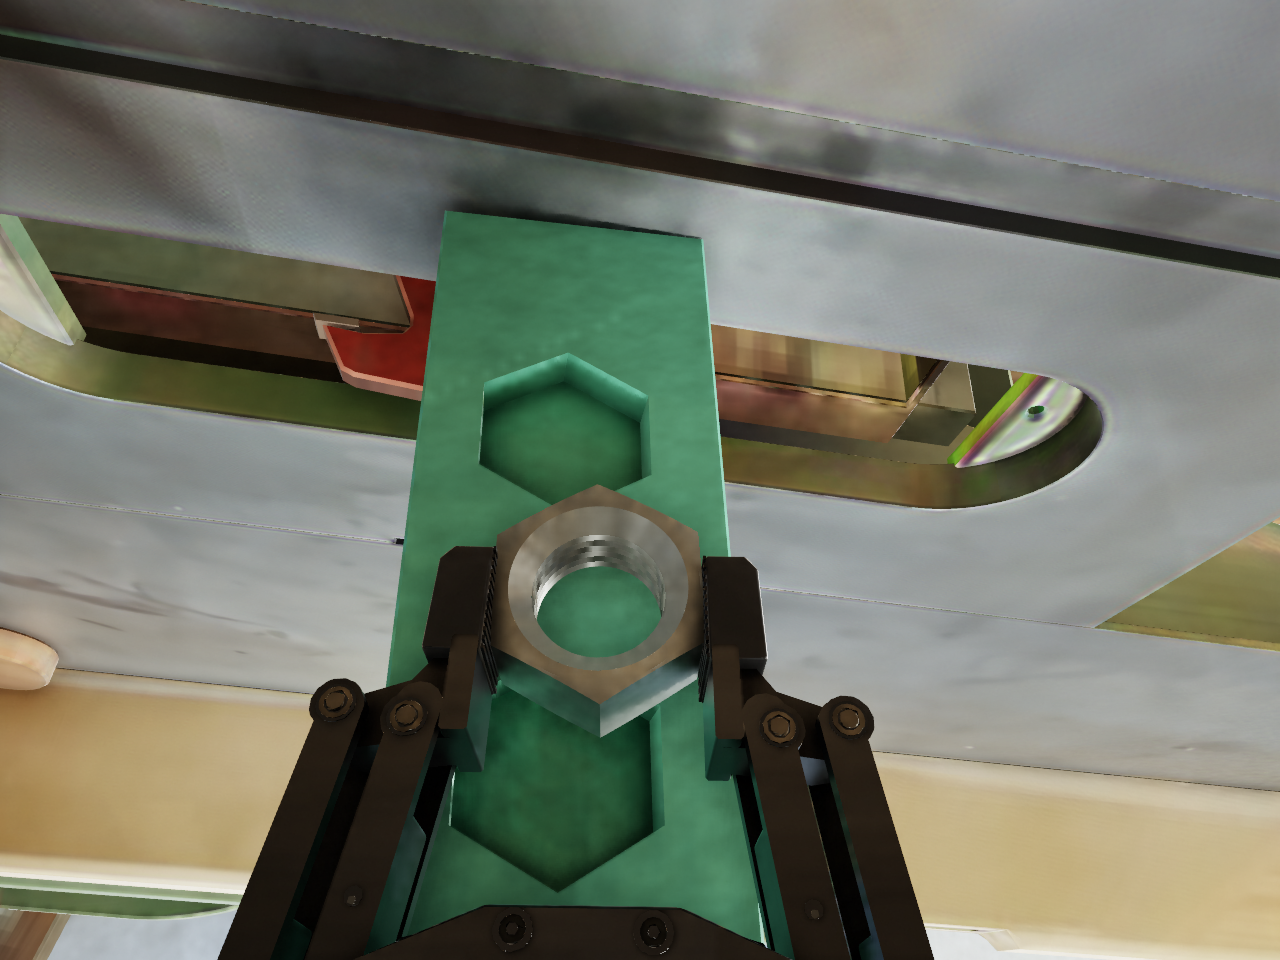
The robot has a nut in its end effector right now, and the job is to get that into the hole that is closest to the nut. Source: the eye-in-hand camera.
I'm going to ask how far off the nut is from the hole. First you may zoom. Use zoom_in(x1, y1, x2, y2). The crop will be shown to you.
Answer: zoom_in(340, 290, 1010, 960)
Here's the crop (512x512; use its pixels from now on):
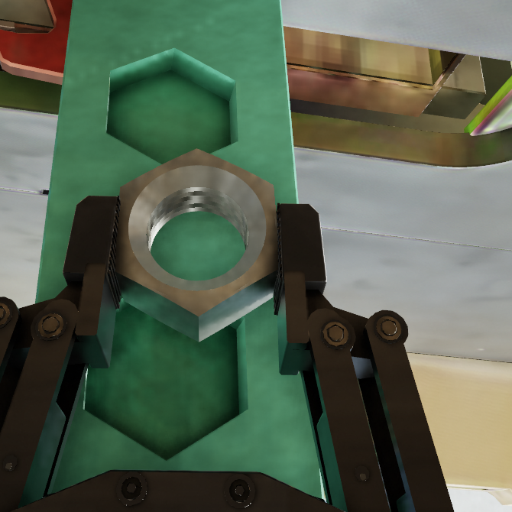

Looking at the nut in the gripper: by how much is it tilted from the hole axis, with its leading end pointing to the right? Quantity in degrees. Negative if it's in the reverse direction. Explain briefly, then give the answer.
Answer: Leading end at (198, 260)
10 mm back along its center line: (197, 242)
If it were straight, that would be at (204, 244)
The difference has a component of 6.4 px to the left
At about 4.59 px/mm, that's 6.4 / 4.59 = 1.4 mm
Its rear end leans asin(1.4 / 10) = 8° that way, so its leading end points to the right
Answer: 8

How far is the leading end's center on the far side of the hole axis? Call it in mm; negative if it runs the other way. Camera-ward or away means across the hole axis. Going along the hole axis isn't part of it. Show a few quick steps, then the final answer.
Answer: Leading end at (198, 260), hole at (168, 360)
Gap along the axis ≈ 17.6 mm
Pushed straight in, it lands at (189, 284)
Its miss has a component of 78.3 px further from the camera
Scale that way ≈ 4.05 px/mm
Offset = 78.3 / 4.05 = 19.3 mm
Answer: 19.3
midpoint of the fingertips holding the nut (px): (199, 215)
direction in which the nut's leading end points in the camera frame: [-0.03, 0.53, 0.84]
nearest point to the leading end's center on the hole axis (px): (175, 342)
